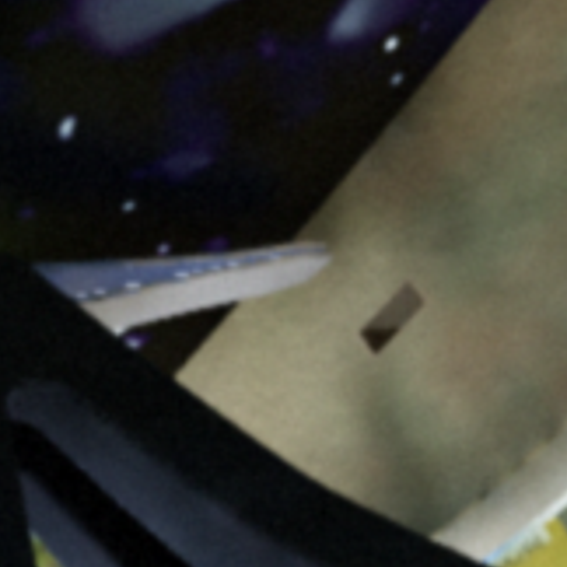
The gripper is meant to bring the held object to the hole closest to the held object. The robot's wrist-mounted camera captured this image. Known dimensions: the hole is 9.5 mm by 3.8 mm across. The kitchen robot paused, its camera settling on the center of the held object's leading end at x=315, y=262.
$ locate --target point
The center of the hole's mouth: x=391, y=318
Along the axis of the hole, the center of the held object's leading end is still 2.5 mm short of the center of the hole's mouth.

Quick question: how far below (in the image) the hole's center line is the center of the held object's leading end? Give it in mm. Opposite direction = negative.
-6.6
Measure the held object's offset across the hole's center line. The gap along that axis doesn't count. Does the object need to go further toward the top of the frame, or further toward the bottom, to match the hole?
Further toward the bottom
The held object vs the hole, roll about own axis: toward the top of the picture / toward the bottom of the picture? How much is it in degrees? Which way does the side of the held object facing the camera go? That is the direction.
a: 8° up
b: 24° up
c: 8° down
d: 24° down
c
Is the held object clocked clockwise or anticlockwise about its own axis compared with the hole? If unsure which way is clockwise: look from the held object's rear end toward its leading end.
clockwise
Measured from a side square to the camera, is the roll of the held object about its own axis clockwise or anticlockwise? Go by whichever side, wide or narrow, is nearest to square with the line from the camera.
anticlockwise
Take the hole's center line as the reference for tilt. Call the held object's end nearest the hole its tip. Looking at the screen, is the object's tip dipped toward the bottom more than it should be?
No
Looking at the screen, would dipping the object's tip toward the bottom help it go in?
Yes
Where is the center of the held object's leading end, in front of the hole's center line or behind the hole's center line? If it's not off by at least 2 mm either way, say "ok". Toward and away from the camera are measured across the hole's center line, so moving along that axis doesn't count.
behind
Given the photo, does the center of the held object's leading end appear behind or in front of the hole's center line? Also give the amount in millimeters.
9.8 mm behind
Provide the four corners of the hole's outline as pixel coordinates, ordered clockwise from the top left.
x=407, y=279, x=425, y=303, x=375, y=355, x=358, y=331
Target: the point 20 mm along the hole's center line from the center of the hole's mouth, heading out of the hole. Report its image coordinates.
x=276, y=320
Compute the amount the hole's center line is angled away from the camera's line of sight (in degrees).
36
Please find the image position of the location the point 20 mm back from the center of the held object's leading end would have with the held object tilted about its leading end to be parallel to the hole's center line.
x=195, y=254
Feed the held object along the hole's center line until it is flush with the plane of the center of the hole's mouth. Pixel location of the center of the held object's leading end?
x=328, y=262
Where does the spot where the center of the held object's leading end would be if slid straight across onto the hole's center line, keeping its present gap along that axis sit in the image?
x=378, y=318
